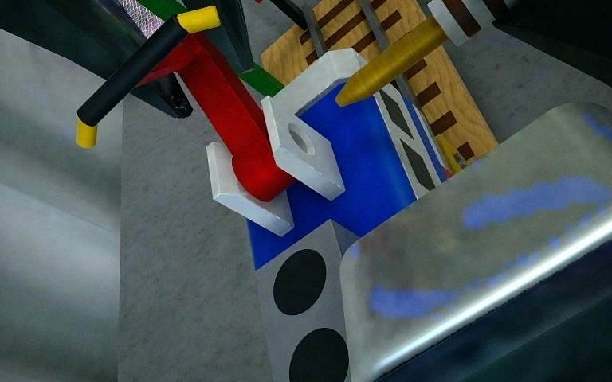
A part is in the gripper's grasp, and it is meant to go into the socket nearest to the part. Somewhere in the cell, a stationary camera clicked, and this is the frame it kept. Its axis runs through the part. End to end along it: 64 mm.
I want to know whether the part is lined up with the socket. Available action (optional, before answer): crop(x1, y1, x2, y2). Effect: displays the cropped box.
crop(220, 0, 420, 200)
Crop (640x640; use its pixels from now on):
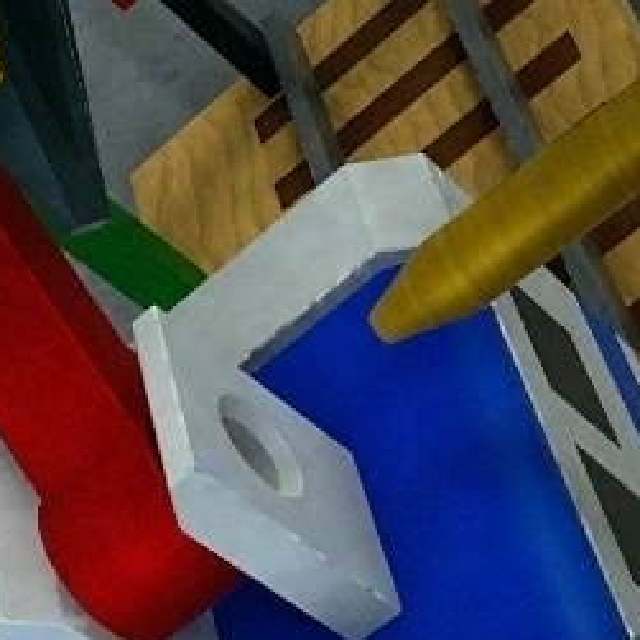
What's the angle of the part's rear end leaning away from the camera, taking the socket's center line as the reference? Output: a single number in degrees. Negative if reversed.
0
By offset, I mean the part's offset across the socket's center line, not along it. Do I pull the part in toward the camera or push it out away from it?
Pull it in toward the camera, 4.3 mm.
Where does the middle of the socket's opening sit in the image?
(259, 446)
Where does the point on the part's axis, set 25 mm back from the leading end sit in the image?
(607, 160)
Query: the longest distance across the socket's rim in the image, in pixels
110 px
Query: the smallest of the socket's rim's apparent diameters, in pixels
37 px
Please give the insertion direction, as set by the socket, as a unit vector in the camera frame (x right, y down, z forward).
[-0.76, 0.54, 0.37]
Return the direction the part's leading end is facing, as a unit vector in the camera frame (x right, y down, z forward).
[-0.76, 0.53, 0.37]
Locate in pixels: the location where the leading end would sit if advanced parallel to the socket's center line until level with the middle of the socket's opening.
(259, 420)
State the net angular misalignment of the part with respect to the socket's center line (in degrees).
1 deg
